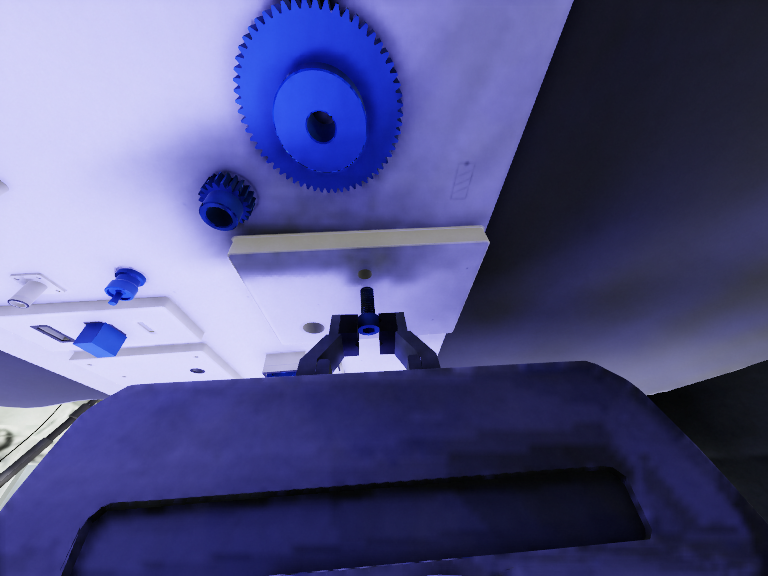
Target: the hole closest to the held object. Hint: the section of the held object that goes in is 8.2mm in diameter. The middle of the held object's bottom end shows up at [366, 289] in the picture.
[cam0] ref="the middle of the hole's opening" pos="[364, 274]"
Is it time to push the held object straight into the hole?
Not yet. Swing the held object's rear end 4° toward the camera, pivoting on its leading end. Shift the held object 1 mm left and 4 mm toward the camera. Then guide it straight in.
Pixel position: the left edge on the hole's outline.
[357, 274]
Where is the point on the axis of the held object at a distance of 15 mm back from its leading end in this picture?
[367, 310]
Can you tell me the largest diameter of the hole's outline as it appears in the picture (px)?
14
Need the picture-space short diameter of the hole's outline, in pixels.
10
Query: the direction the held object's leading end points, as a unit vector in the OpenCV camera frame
[-0.07, -0.81, 0.58]
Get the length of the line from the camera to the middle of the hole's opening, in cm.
16.4 cm
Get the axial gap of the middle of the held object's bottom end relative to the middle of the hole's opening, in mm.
9
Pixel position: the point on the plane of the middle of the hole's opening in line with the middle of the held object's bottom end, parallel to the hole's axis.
[366, 279]
